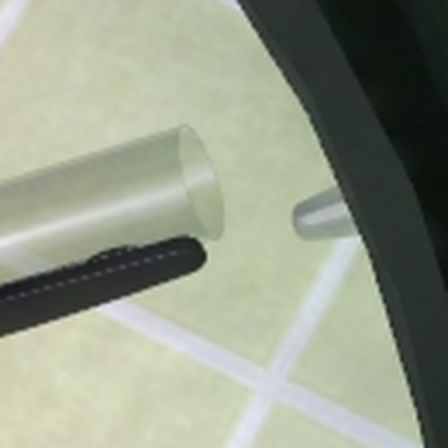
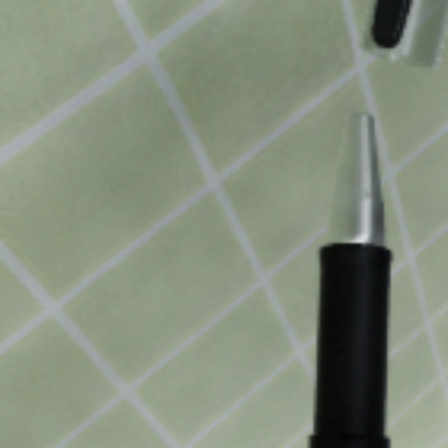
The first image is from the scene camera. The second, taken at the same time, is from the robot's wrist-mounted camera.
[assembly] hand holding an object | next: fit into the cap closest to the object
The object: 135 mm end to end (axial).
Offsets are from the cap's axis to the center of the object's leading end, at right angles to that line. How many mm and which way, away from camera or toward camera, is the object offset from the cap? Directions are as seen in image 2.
5.5 mm toward the camera.
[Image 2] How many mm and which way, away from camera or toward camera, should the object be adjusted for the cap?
5.5 mm away from the camera.
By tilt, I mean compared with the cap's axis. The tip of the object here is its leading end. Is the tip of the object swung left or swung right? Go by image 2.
It's swung left.
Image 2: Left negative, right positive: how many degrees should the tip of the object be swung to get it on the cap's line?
11°
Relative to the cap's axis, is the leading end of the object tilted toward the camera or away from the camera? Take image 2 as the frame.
away
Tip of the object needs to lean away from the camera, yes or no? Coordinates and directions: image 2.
No
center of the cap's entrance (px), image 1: [201, 182]
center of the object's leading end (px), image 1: [301, 223]
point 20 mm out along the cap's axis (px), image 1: [438, 111]
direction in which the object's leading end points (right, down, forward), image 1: [-0.86, 0.26, 0.44]
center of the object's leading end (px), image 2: [360, 116]
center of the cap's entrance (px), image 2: [398, 58]
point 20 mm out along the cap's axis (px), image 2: [360, 225]
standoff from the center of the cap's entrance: 7.6 mm
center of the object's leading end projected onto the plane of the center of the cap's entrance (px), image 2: [375, 47]
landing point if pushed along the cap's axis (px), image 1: [211, 250]
